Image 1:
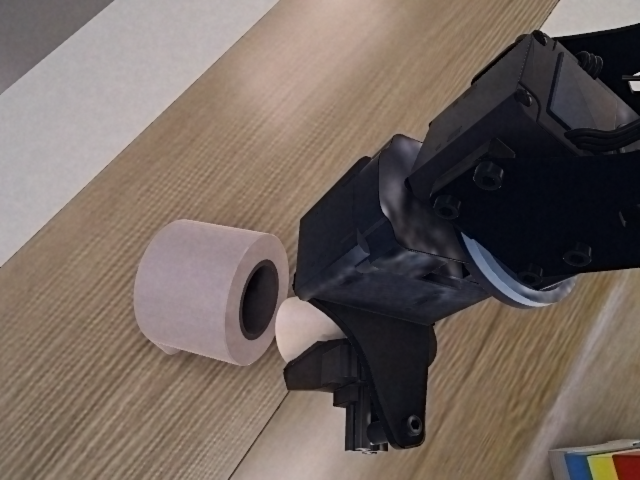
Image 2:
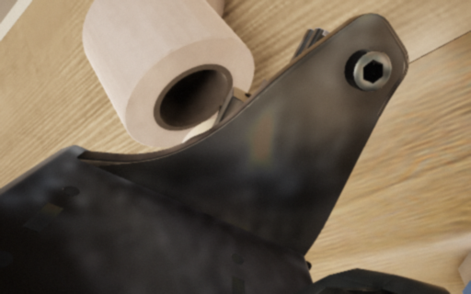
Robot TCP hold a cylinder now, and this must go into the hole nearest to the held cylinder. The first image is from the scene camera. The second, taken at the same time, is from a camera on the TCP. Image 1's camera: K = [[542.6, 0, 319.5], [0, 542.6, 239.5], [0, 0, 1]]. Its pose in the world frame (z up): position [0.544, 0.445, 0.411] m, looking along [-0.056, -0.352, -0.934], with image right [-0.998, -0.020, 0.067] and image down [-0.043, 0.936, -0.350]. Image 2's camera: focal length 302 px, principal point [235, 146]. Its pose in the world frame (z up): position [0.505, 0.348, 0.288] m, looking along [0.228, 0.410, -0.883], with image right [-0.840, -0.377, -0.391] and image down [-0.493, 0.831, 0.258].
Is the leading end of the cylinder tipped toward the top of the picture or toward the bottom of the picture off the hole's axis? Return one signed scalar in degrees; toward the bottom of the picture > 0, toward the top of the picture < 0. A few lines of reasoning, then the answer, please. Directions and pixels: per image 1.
Leading end at [294, 332]
20 mm back along its center line: [336, 327]
If it were straight, that would be at [339, 343]
The difference has a component of 14.3 px toward the top of the picture
At about 2.53 px/mm, that's 14.3 / 2.53 = 5.7 mm
Its back end leans asin(5.7 / 20) = 17° that way, so its leading end points toward the bottom of the picture
Answer: 17
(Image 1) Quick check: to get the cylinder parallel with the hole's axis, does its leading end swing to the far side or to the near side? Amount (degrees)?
Near side, 12°
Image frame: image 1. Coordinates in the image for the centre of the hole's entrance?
[260, 299]
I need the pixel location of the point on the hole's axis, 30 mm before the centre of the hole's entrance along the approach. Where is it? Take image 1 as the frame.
[325, 314]
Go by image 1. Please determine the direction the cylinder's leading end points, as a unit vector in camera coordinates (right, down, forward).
[-0.86, 0.17, 0.47]
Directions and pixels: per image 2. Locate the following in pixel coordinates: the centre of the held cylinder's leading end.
[212, 149]
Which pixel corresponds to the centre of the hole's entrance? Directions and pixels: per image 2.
[195, 100]
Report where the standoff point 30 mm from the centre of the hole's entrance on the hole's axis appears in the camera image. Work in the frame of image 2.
[235, 157]
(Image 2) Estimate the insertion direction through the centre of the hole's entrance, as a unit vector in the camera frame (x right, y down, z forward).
[-0.53, -0.74, 0.40]
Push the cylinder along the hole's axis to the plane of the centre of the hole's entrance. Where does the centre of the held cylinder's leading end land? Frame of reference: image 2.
[190, 117]
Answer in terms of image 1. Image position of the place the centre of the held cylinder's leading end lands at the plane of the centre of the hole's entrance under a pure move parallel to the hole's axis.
[256, 323]
